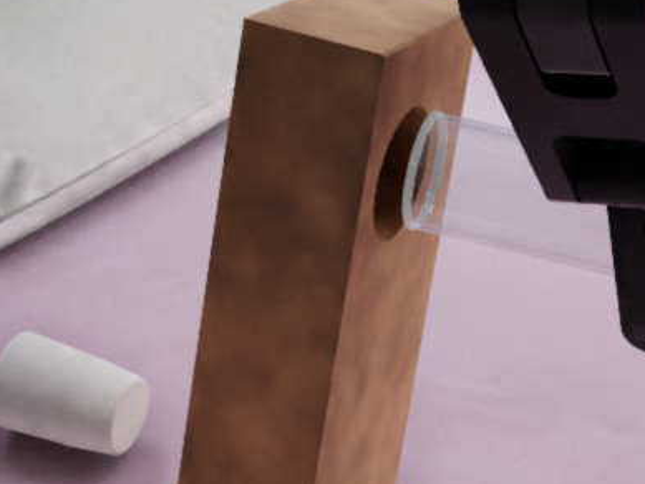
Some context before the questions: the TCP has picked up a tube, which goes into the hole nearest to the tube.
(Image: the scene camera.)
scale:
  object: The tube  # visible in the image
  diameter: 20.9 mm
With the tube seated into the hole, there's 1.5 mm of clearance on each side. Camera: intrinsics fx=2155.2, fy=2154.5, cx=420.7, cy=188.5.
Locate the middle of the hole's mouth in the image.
(402, 174)

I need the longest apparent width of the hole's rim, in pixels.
140 px

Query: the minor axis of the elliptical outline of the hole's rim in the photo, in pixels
43 px

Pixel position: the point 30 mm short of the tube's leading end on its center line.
(590, 209)

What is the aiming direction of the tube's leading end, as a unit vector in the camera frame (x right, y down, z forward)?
[-0.95, -0.22, 0.22]

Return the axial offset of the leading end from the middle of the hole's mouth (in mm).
2.0 mm

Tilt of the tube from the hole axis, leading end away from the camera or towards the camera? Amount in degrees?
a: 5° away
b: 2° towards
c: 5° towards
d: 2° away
c

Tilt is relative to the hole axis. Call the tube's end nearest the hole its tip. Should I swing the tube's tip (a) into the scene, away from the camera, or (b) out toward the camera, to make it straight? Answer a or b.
a

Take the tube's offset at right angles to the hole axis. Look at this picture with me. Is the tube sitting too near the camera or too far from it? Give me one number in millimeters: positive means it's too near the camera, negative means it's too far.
-2.9 mm

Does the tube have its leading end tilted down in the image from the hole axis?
Yes

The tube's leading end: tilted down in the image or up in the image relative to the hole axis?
Down
